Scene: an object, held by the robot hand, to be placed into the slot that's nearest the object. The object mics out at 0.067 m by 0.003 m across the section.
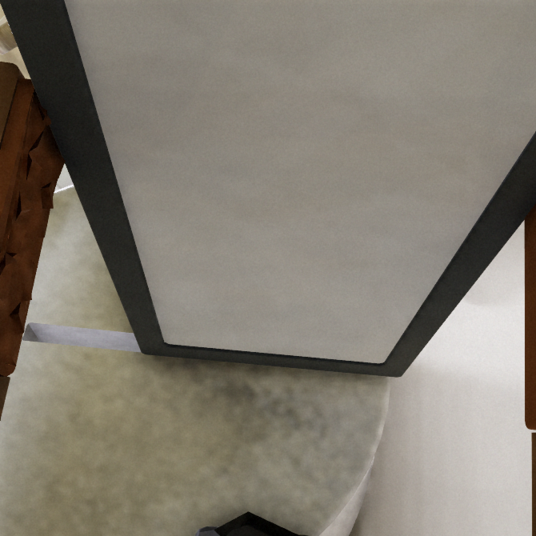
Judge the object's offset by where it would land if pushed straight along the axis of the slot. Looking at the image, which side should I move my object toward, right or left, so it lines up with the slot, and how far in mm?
Left, 28.2 mm
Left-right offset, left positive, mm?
-28.2 mm
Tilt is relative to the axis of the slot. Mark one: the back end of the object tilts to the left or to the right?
left
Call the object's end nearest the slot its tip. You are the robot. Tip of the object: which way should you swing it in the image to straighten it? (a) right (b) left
b
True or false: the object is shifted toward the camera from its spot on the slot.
True
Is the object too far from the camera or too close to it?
Too close to the camera, by 5.4 mm.
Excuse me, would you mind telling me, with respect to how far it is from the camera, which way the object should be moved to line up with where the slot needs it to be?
Farther from the camera
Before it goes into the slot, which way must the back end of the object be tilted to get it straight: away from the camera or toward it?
The back end must be tilted 2° away from the camera.
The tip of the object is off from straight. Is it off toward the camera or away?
away
